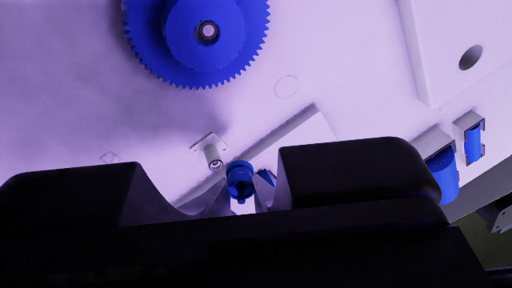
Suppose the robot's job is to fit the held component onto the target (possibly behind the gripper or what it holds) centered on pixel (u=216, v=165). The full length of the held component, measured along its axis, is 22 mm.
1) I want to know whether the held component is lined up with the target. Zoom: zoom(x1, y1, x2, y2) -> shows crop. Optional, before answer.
zoom(180, 110, 280, 210)
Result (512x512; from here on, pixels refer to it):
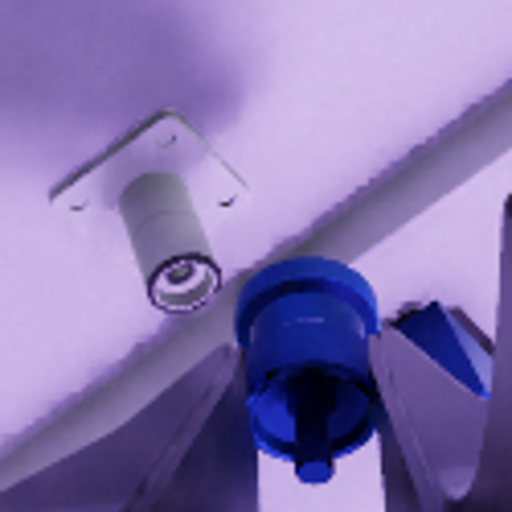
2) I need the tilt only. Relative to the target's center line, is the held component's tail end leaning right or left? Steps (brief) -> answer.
Leading end at (305, 309)
20 mm back along its center line: (313, 454)
If it were straight, that would be at (369, 452)
The difference has a component of 52.4 px left
At about 10.8 px/mm, that's 52.4 / 10.8 = 4.9 mm
Its tail end leans asin(4.9 / 20) = 14° that way, so its leading end points right
Answer: Left
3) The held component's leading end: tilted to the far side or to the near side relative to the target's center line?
Far side
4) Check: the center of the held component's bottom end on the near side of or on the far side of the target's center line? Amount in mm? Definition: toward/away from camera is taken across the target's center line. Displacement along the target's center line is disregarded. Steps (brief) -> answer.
Leading end at (305, 309), target at (185, 286)
Gap along the axis ≈ 13.4 mm
Pushed straight on, it lands at (269, 226)
Its miss has a component of 23.1 px to the near side
Scale that way ≈ 6.69 px/mm
Offset = 23.1 / 6.69 = 3.5 mm
Answer: Near side, 3.5 mm
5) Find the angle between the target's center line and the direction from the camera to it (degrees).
44°
